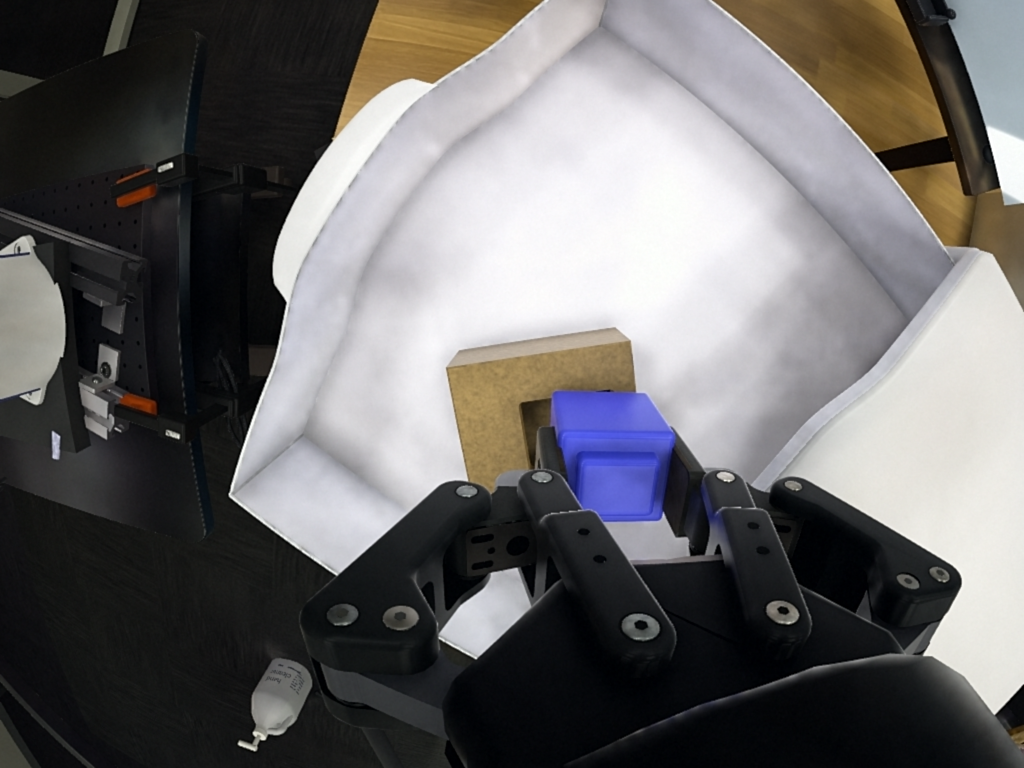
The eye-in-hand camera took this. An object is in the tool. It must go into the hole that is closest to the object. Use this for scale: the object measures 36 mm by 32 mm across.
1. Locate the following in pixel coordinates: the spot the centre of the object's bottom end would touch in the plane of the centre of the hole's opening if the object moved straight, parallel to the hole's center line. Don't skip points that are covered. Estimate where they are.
[596, 427]
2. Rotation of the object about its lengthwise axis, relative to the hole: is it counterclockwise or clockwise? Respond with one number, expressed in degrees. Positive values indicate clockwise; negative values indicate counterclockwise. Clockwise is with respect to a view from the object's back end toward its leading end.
10.2
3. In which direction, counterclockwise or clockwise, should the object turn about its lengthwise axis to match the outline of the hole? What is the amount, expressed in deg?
10.2° counterclockwise
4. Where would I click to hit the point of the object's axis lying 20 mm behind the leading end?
[605, 453]
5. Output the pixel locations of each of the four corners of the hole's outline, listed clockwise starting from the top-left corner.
[517, 402], [614, 388], [622, 467], [530, 481]
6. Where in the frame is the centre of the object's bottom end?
[597, 430]
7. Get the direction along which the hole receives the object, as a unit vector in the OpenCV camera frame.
[0.04, -0.24, 0.97]
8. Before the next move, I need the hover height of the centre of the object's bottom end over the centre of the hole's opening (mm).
3
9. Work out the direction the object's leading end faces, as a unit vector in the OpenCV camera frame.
[0.02, -0.31, 0.95]
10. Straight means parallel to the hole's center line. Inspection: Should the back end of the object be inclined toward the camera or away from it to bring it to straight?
The back end should be inclined 3.8° toward the camera.
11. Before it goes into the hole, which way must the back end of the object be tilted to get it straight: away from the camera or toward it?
The back end must be tilted 3.8° toward the camera.
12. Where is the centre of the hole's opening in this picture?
[571, 436]
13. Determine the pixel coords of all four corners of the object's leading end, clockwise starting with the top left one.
[551, 389], [648, 391], [638, 468], [548, 467]
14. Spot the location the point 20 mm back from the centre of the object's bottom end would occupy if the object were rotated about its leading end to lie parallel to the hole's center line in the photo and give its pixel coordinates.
[604, 450]
